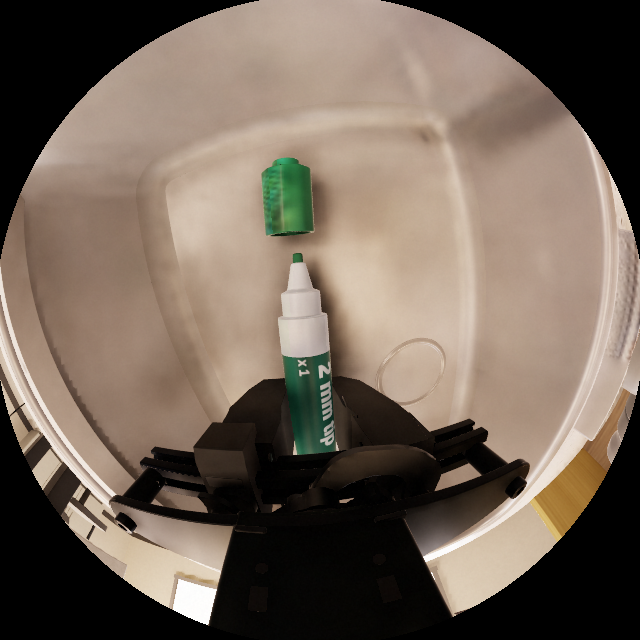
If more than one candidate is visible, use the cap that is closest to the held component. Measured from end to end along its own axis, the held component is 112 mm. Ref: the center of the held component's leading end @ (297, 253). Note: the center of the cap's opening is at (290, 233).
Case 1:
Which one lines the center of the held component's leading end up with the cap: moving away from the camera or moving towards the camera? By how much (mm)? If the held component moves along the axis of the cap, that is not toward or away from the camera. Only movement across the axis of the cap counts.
Hard to tell from this view: somewhere between 13 mm towards and 5 mm away. A closer look or another angle would help.
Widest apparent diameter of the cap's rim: 41 px
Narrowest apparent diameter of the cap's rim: 3 px
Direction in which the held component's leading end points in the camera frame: [-0.08, -0.99, -0.13]

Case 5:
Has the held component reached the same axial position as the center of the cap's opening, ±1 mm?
No
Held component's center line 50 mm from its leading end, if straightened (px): (309, 378)
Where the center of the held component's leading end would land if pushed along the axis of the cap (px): (295, 233)
